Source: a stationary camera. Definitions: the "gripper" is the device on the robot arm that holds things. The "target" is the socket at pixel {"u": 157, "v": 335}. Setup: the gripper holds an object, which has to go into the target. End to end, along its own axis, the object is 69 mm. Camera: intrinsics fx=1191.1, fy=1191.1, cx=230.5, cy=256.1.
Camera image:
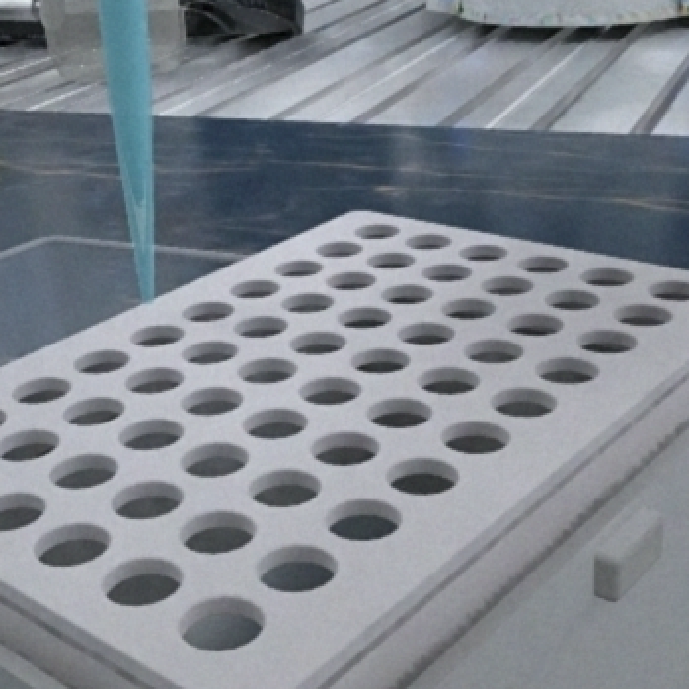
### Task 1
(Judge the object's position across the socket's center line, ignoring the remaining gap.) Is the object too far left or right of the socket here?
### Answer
left
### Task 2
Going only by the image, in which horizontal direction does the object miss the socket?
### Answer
Leftward
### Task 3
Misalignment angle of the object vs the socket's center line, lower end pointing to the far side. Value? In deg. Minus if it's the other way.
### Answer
0
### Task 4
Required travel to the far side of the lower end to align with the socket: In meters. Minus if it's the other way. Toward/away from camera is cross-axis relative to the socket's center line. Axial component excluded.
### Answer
-0.0076
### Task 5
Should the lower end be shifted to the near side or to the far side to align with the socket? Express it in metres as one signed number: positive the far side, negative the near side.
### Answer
-0.0076
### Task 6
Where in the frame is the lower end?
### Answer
(148, 302)
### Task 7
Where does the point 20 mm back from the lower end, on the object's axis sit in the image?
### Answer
(136, 172)
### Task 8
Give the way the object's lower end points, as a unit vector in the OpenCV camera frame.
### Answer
[0.06, 0.94, 0.33]
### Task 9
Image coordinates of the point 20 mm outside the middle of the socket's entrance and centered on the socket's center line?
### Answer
(142, 202)
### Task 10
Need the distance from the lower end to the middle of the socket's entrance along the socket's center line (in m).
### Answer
0.0022 m
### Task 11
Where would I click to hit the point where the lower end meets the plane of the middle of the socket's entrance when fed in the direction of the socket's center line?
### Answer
(149, 315)
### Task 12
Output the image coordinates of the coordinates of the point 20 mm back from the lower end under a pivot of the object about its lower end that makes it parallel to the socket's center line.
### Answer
(133, 173)
